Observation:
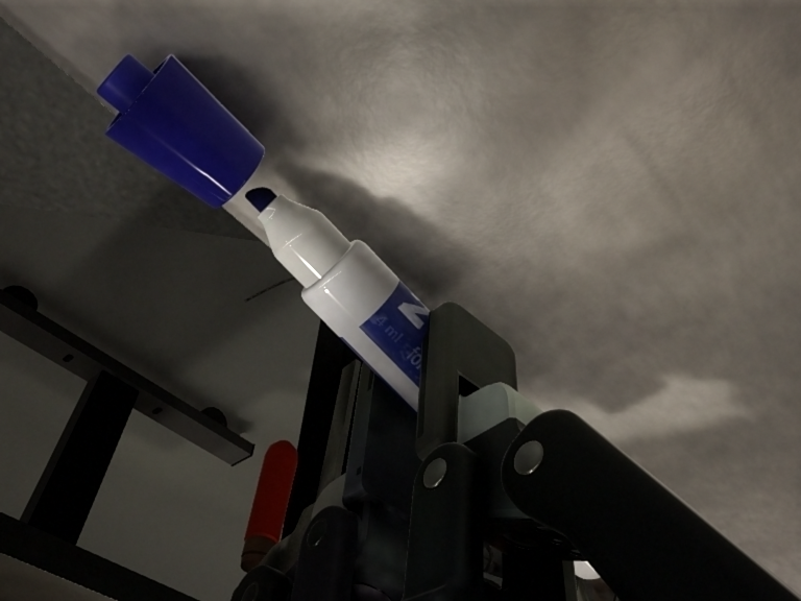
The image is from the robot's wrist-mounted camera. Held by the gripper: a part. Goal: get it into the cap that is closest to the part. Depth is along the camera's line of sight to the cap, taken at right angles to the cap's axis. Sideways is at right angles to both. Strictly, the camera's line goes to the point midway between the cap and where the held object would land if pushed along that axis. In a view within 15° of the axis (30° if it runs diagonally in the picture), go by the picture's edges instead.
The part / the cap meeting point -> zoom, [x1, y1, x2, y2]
[200, 90, 400, 290]
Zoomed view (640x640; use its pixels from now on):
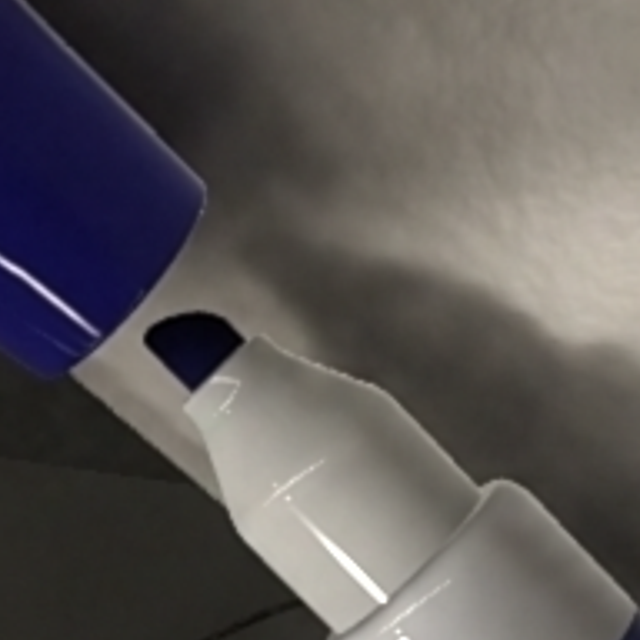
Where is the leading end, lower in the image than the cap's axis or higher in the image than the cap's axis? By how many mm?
Lower, 1 mm
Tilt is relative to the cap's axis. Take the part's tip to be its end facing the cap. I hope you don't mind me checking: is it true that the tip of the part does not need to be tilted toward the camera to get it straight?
No
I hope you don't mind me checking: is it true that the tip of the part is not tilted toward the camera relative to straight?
Yes
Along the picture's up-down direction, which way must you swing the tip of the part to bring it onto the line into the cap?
Downward
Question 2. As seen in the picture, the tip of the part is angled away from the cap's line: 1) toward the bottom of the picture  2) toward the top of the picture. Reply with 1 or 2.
2
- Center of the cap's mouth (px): x=123, y=280
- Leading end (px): x=156, y=320
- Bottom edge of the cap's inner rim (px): x=52, y=365
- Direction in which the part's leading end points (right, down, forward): [-0.68, -0.71, -0.21]
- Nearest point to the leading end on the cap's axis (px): x=163, y=313
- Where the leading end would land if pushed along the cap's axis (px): x=116, y=287
